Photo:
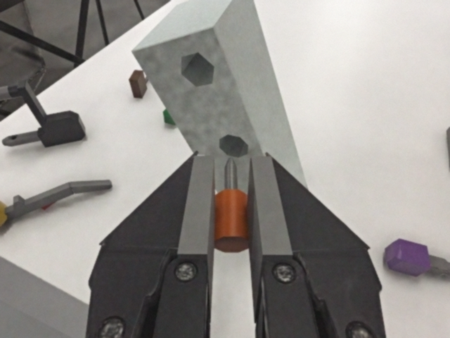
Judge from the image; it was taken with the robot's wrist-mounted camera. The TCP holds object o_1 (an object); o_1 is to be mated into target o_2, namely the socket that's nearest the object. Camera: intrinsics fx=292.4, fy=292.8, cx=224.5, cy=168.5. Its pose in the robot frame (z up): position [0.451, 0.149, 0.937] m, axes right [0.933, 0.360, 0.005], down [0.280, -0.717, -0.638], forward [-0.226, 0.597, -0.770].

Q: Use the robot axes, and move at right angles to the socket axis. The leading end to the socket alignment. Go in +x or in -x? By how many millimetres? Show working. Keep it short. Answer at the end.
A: Move right ≈ -0.7 mm, along [0.97, 0.07, -0.23]
Move away from the camera ≈ 7.2 mm, along [-0.23, -0.02, -0.97]
x: -0.7 × 0.97 + 7.2 × -0.23 = -2.3 mm
Answer: -x, 2.3 mm
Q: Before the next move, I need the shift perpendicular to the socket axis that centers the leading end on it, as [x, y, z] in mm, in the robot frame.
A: [-2.3, -0.2, -6.8]
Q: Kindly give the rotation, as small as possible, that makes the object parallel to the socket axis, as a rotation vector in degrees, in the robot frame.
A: [0, 0, -17]
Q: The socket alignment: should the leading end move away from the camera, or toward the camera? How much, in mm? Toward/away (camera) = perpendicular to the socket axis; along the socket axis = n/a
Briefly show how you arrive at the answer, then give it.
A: Leading end at [230, 158], socket at [233, 146]
Gap along the axis ≈ 13.2 mm
Pushed straight in, it lands at [239, 136]
Its miss has a component of 11.3 px toward the camera
Scale that way ≈ 1.58 px/mm
Offset = 11.3 / 1.58 = 7.2 mm
Answer: Away, 7.2 mm
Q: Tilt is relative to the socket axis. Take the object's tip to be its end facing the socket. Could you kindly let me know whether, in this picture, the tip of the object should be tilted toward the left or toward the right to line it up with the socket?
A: The tip should be tilted toward the right.
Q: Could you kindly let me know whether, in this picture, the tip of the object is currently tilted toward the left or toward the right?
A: The tip is tilted toward the left.
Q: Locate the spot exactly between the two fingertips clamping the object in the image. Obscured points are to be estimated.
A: [232, 193]
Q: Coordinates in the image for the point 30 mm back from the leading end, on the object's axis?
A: [231, 225]
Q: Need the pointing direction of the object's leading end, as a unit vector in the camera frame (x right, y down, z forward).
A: [0.00, -0.77, 0.64]
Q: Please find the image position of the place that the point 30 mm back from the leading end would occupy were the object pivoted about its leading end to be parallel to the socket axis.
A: [205, 222]
